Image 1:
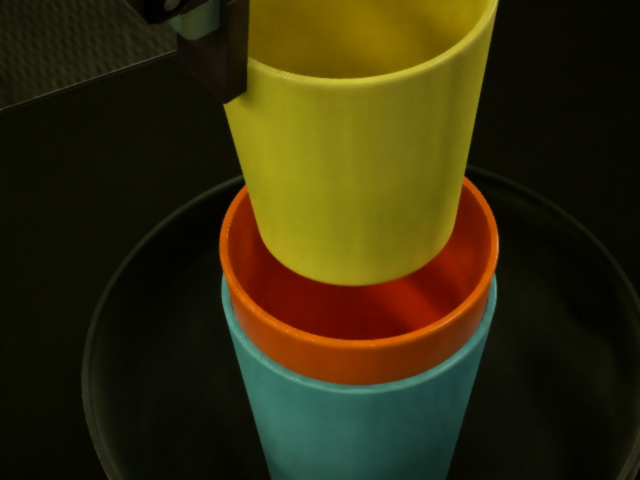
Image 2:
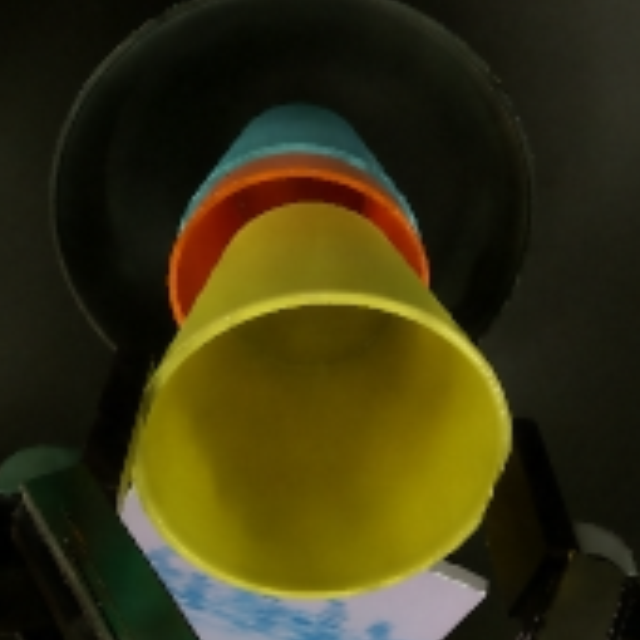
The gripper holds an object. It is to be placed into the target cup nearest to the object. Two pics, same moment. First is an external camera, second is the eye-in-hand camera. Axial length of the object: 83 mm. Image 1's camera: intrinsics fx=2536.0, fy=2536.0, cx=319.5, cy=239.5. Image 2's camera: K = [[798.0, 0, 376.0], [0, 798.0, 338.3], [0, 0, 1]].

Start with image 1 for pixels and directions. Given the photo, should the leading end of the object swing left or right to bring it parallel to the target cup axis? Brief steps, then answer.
Leading end at [356, 219]
50 mm back along its center line: [350, 83]
If it were straight, that would be at [357, 90]
The difference has a component of 6.2 px left
At about 3.78 px/mm, that's 6.2 / 3.78 = 1.6 mm
Its back end leans asin(1.6 / 50) = 2° that way, so its leading end points right
Answer: left
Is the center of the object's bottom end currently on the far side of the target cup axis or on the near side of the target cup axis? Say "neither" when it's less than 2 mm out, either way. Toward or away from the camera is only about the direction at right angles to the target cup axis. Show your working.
Image 1: leading end at [356, 219], target cup at [359, 239]
Image 2: leading end at [310, 288], target cup at [300, 292]
Let g be the gap along the axis, d the offset away from image 1's camera, and s the offset to the right in image 1
s ≈ -0.8 mm
In image 1 it looks 5.6 mm out along the axis: 0.68 g + 0.74 d = 5.6
In image 2 it looks -1.1 mm out along the axis: 0.49 g - 0.54 d + 0.69 s = -1.1
Solving: g = 3.6 mm, d = 4.3 mm
Answer: far side
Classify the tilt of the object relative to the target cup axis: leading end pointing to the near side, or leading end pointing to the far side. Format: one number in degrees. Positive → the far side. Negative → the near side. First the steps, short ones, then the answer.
If it were straight, the object would be seen about 43° from end-on
It's seen about 46° from end-on
Its back end leans 46 - 43 = 3° to the far side, so its leading end points to the near side
Answer: -3
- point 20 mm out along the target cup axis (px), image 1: [359, 190]
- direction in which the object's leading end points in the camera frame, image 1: [0.04, 0.72, 0.70]
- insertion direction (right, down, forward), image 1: [0.01, 0.68, 0.74]
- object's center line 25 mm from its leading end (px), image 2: [314, 329]
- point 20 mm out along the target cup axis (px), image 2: [301, 327]
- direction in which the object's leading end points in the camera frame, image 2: [-0.11, -0.48, 0.87]
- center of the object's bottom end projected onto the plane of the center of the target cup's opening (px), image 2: [310, 283]
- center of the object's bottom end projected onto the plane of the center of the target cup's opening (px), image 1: [356, 228]
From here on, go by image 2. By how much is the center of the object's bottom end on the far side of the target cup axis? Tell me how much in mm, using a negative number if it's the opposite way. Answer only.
-3.2
